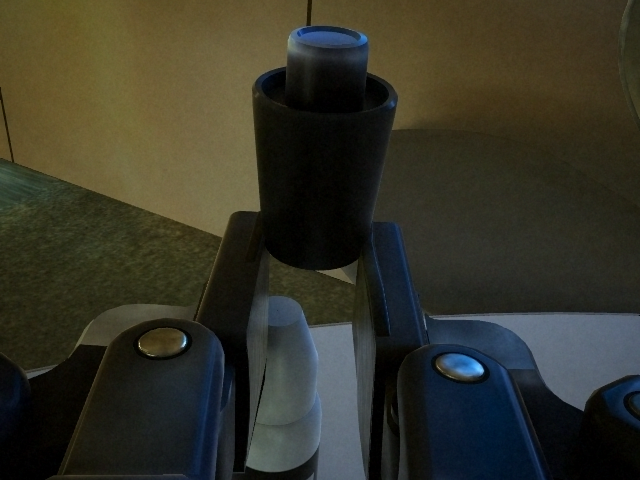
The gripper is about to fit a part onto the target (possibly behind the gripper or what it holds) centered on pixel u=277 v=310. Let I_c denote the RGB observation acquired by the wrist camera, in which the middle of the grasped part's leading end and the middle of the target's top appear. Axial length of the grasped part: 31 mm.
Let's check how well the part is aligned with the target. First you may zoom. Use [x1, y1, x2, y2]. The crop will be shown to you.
[160, 70, 550, 460]
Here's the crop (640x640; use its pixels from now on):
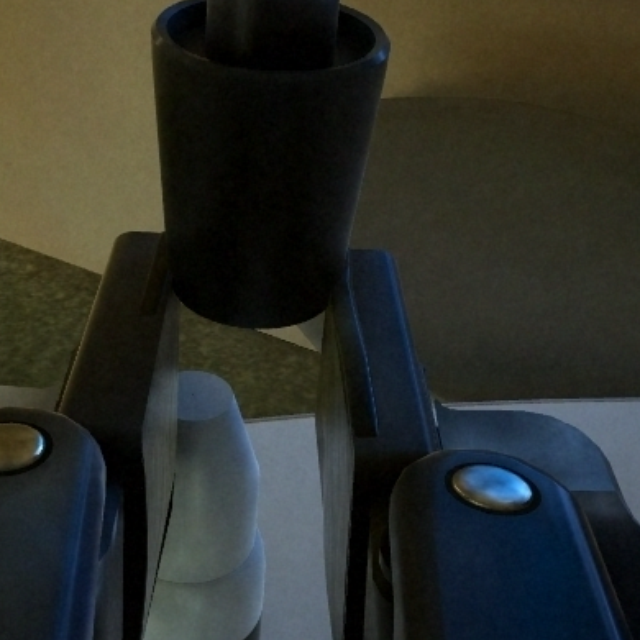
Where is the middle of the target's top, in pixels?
(193, 395)
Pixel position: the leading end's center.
(253, 282)
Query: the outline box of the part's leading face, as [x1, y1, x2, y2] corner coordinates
[167, 238, 339, 331]
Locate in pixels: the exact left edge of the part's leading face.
(167, 277)
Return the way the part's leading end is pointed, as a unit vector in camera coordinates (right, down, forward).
[-0.06, 0.84, 0.53]
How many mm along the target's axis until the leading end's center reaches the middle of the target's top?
15 mm
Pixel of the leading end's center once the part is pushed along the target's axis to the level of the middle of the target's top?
(245, 413)
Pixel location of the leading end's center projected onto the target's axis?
(197, 265)
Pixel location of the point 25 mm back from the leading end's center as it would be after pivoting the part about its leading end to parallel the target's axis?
(271, 13)
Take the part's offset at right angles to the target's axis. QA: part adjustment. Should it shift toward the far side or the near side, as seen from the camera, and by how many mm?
Far side, 2 mm
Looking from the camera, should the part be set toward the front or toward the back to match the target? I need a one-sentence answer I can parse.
It should be set toward the back.
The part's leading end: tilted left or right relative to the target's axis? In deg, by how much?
0 deg
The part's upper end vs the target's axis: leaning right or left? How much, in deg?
0 deg
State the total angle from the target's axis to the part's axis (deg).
0 deg
